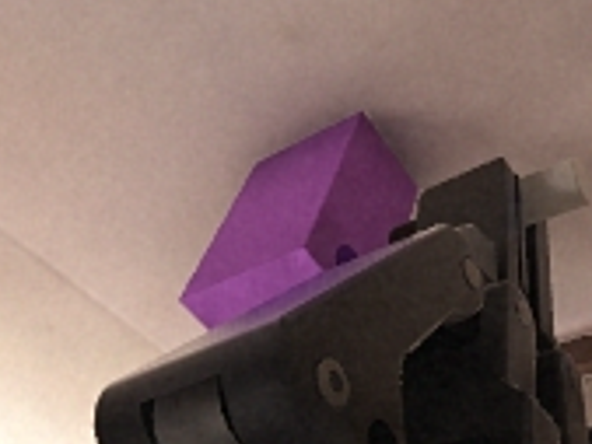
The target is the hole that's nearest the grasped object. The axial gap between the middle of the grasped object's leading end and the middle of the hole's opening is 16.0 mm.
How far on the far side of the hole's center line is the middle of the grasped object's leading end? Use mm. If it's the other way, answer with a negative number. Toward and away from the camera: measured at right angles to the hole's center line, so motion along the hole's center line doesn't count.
-3.2
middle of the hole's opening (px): [350, 266]
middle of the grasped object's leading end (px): [400, 248]
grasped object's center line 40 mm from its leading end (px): [560, 185]
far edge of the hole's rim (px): [361, 262]
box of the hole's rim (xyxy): [335, 244, 364, 288]
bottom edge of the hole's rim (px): [359, 288]
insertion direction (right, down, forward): [-0.84, 0.31, 0.45]
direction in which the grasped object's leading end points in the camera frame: [-0.84, 0.32, 0.44]
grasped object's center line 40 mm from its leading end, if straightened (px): [560, 185]
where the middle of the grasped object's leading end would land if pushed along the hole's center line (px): [344, 270]
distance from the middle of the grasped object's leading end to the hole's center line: 3.3 mm
